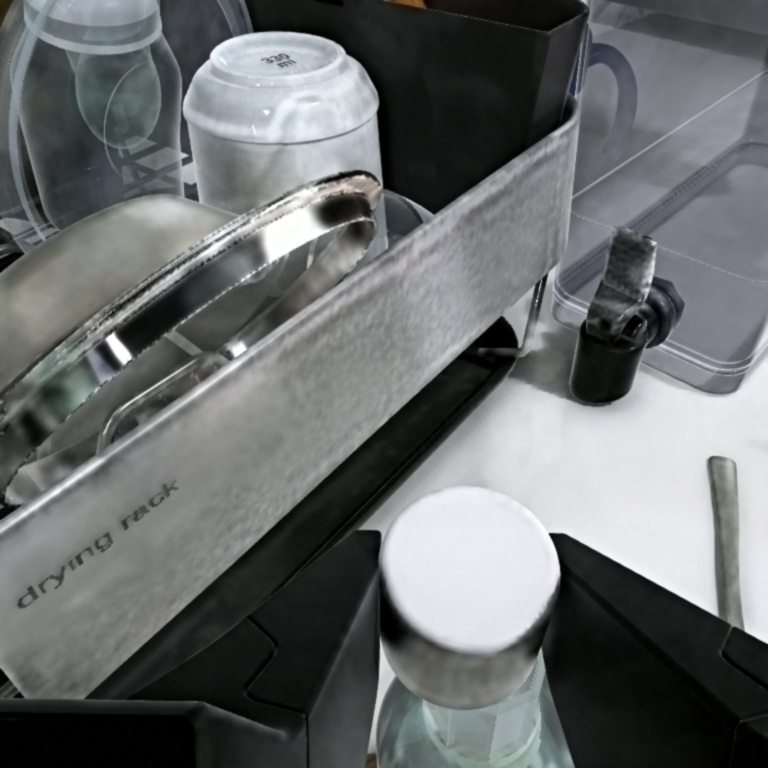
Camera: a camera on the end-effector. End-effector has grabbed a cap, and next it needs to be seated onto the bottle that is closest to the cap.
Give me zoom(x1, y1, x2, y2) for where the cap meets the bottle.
zoom(320, 458, 630, 768)
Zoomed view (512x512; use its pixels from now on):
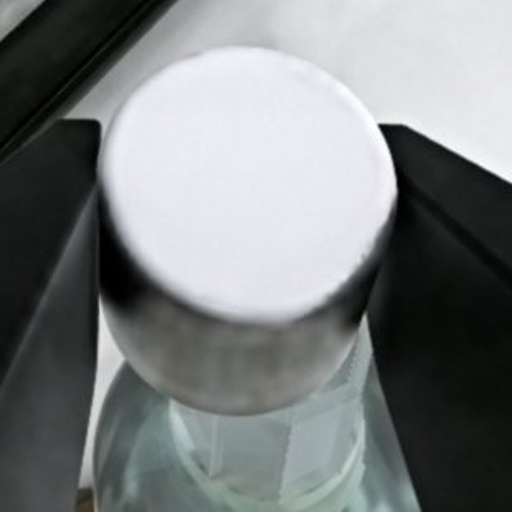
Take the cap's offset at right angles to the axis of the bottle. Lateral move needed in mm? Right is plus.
5.0 mm
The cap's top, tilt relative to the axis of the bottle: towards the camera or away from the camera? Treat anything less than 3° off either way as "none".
towards
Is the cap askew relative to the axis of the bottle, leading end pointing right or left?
left
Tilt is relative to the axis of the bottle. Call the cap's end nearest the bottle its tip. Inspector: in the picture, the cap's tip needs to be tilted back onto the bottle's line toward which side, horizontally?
Right
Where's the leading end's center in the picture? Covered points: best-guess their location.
(229, 280)
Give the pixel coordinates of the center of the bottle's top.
(280, 327)
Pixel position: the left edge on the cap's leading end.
(101, 256)
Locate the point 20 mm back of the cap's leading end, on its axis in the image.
(245, 176)
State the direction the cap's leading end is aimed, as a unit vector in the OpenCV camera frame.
[0.02, 0.65, 0.76]
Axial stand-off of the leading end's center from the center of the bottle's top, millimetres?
8.2 mm
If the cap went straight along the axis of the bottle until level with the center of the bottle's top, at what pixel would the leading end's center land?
(225, 326)
